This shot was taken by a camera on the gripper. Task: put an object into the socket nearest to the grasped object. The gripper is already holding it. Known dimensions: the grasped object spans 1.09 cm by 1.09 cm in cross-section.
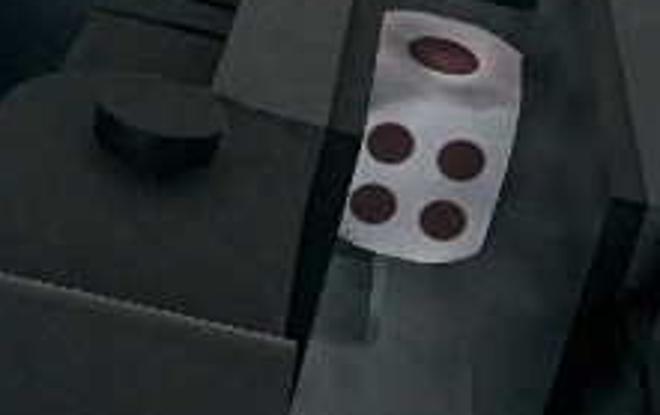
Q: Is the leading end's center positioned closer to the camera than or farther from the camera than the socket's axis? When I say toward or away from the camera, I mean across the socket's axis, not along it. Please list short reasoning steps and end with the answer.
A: Leading end at [397, 211], socket at [283, 247]
Gap along the axis ≈ 3.5 mm
Pushed straight in, it lands at [386, 250]
Its miss has a component of 24.4 px farther from the camera
Scale that way ≈ 12.01 px/mm
Offset = 24.4 / 12.01 = 2.0 mm
Answer: farther
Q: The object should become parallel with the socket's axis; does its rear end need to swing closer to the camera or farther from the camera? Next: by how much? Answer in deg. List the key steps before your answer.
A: Leading end at [397, 211]
10 mm back along its center line: [439, 69]
If it were straight, that would be at [432, 92]
The difference has a component of 28.1 px farther from the camera
At about 11.56 px/mm, that's 28.1 / 11.56 = 2.4 mm
Its rear end leans asin(2.4 / 10) = 14° that way, so its leading end points closer to the camera
Answer: closer, 14°
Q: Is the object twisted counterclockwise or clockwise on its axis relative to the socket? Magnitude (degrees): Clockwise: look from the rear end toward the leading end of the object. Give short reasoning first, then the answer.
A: Across its leading end, its midline runs from [309, 190] to [485, 232]
Matched to the socket, that would run from [309, 190] to [485, 231]
So it's rolled about 1° clockwise
Answer: clockwise, 1°
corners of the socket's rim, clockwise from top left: [195, 153], [395, 194], [376, 348], [162, 305]
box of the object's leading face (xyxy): [301, 144, 486, 282]
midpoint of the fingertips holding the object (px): [436, 113]
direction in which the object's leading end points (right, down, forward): [-0.24, 0.86, 0.45]
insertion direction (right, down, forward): [-0.20, 0.73, 0.65]
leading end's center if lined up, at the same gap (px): [293, 208]
